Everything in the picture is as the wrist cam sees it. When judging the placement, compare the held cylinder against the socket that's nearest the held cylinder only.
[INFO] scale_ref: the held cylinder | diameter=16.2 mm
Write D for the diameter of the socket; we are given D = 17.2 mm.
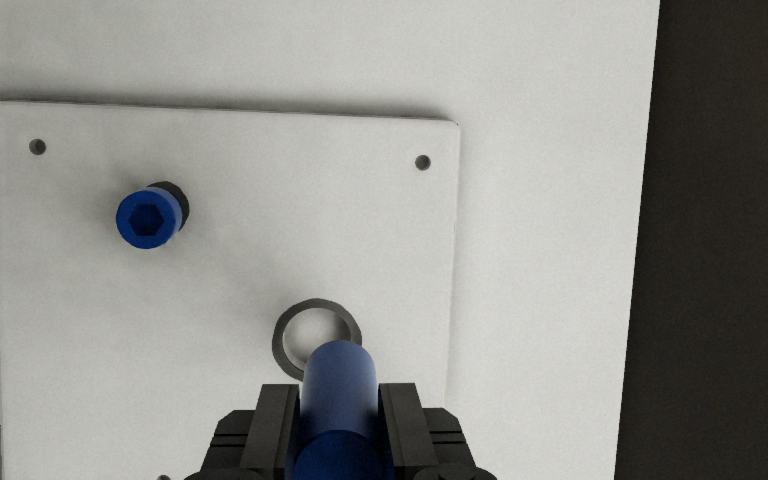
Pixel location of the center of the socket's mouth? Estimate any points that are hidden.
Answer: (317, 341)

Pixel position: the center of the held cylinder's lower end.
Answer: (340, 373)

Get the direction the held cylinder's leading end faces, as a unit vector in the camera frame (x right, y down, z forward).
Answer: [-0.04, -0.20, 0.98]

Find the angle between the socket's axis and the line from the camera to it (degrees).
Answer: 17 degrees

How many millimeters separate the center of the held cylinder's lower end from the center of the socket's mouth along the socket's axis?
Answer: 16 mm

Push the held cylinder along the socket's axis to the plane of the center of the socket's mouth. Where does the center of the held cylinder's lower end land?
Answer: (340, 351)

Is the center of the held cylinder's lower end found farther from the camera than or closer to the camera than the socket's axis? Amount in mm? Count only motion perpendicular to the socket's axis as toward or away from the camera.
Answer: farther, 2 mm

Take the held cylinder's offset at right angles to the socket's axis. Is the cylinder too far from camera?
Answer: Yes

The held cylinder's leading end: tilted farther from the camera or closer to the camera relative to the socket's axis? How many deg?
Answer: closer, 2 degrees

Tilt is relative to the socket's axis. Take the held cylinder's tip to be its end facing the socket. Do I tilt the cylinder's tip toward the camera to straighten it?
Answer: No.
